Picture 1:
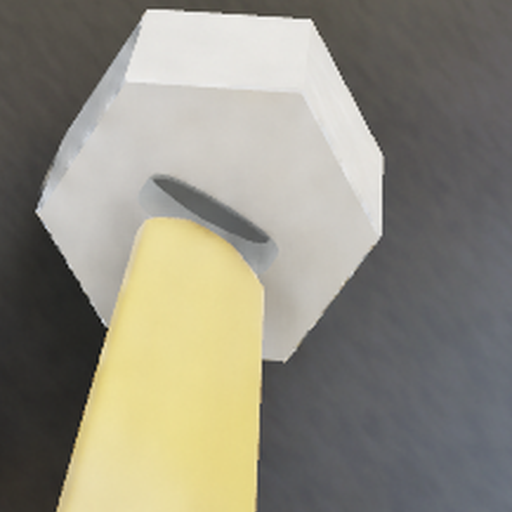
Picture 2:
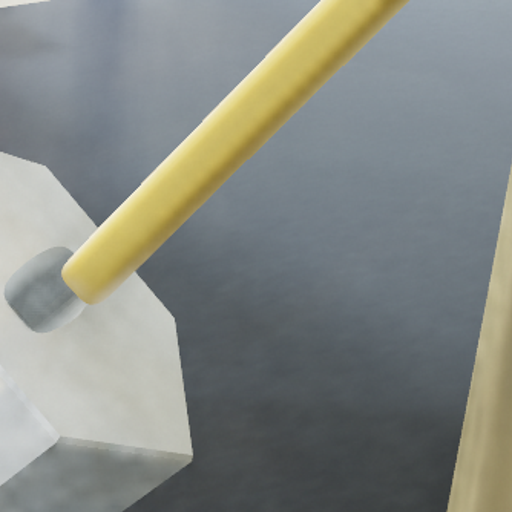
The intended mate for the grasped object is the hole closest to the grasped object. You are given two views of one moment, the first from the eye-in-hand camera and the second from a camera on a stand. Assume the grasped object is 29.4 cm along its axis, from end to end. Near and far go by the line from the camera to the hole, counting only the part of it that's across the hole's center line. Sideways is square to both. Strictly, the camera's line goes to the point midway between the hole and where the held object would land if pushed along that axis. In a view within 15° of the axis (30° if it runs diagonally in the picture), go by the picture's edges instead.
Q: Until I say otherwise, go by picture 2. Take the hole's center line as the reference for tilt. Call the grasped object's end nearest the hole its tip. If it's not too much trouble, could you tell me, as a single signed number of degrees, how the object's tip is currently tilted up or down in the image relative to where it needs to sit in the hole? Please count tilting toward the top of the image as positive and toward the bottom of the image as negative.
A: -3.0°
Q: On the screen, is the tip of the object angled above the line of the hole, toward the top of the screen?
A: No
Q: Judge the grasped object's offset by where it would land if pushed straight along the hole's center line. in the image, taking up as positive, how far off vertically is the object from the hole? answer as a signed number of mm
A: -1.7 mm
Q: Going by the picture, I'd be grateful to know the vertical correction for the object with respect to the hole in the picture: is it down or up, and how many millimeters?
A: Up, 1.7 mm
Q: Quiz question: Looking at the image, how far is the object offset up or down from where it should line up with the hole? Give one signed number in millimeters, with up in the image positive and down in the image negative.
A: -1.7 mm
